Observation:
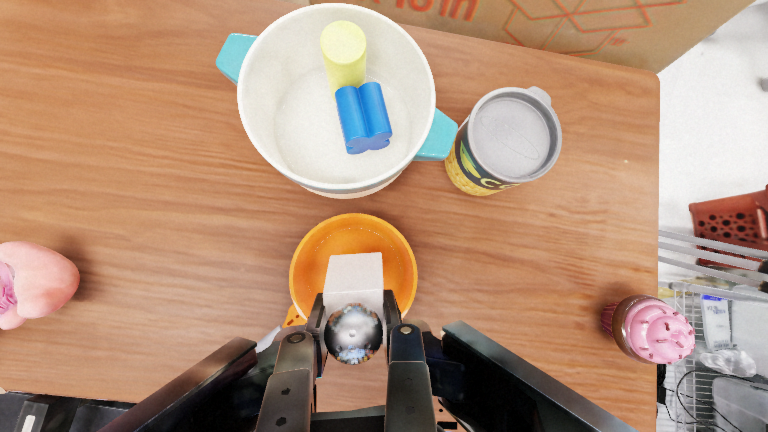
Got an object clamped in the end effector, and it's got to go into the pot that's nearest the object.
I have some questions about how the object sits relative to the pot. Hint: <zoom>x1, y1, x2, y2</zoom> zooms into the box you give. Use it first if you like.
<zoom>260, 130, 520, 390</zoom>
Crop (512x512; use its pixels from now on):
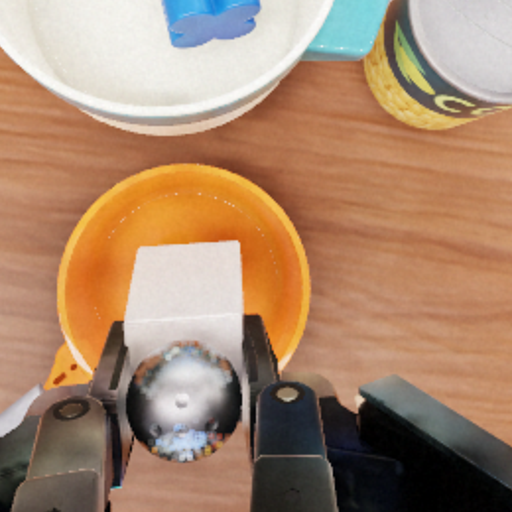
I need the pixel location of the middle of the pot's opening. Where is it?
[186, 288]
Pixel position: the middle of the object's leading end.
[192, 291]
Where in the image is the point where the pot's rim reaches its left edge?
[65, 289]
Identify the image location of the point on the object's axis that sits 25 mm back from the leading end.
[190, 321]
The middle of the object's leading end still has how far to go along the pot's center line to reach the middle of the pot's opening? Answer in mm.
Hard to tell when looking along the axis: probably 1 to 21 mm. A side view would settle it.
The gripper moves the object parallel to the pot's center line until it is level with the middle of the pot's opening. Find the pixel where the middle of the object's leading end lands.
[192, 289]
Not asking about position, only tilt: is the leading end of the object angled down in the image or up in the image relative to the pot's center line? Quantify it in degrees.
14 degrees up
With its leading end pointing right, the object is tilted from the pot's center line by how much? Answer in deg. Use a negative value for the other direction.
0
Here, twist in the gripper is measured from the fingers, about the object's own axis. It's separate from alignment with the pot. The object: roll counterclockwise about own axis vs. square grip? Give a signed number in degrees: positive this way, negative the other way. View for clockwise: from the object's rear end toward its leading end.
1
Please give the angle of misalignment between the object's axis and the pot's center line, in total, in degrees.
14
